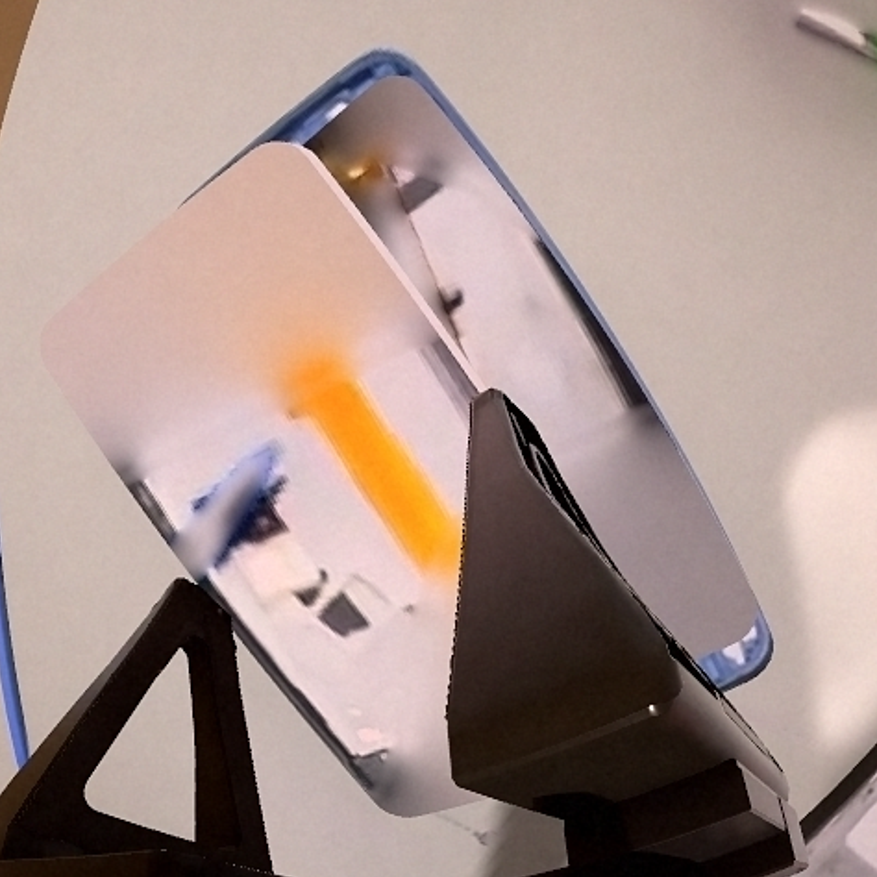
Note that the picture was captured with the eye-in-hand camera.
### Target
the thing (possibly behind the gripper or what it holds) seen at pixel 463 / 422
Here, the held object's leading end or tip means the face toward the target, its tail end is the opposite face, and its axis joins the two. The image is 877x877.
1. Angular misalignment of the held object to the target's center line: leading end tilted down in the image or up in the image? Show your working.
Leading end at (353, 525)
10 mm back along its center line: (337, 547)
If it were straight, that would be at (334, 540)
The difference has a component of 6.6 px down in the image
At about 4.77 px/mm, that's 6.6 / 4.77 = 1.4 mm
Its tail end leans asin(1.4 / 10) = 8° that way, so its leading end points up in the image
Answer: Up
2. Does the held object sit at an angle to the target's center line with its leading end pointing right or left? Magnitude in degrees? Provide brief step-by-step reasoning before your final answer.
Leading end at (353, 525)
10 mm back along its center line: (337, 547)
If it were straight, that would be at (334, 540)
The difference has a component of 2.6 px right
At about 4.76 px/mm, that's 2.6 / 4.76 = 0.5 mm
Its tail end leans asin(0.5 / 10) = 3° that way, so its leading end points left
Answer: Left, 3°
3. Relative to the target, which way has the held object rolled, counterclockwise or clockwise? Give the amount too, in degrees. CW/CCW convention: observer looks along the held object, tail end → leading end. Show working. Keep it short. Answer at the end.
Across its leading end, its midline runs from (145, 232) to (532, 769)
Matched to the target, that would run from (148, 229) to (528, 770)
So it's rolled about 1° counterclockwise
Answer: Counterclockwise, 1°
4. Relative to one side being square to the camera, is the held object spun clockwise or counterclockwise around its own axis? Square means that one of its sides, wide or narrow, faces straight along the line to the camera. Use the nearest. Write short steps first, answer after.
Across its leading end, its midline runs from (145, 232) to (532, 769)
Square to the camera, that would run from (86, 324) to (626, 717)
So it's rolled about 21° clockwise
Answer: Clockwise
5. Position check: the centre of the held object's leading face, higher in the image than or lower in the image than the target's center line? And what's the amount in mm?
Lower, 20.7 mm
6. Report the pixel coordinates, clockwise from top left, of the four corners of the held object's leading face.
(280, 104), (687, 711), (400, 807), (47, 340)
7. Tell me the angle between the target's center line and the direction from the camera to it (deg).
15°
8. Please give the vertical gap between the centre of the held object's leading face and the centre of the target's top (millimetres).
14.7 mm
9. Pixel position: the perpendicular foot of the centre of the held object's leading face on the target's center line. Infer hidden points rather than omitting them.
(446, 435)
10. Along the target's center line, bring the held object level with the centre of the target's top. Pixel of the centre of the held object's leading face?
(377, 506)
